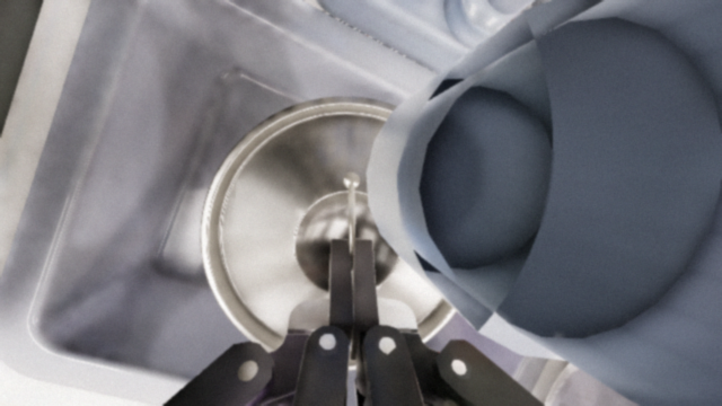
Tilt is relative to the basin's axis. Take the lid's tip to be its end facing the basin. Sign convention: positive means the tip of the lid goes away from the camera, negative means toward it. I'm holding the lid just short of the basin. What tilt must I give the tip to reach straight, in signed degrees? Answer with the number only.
-2
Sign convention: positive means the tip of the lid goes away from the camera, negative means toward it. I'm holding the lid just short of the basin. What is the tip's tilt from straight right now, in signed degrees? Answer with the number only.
2
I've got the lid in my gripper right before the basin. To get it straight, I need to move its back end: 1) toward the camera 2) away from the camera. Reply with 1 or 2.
2
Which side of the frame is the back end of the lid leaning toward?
Left
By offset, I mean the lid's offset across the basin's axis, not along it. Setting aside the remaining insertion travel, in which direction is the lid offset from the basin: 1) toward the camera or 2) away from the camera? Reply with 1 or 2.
1
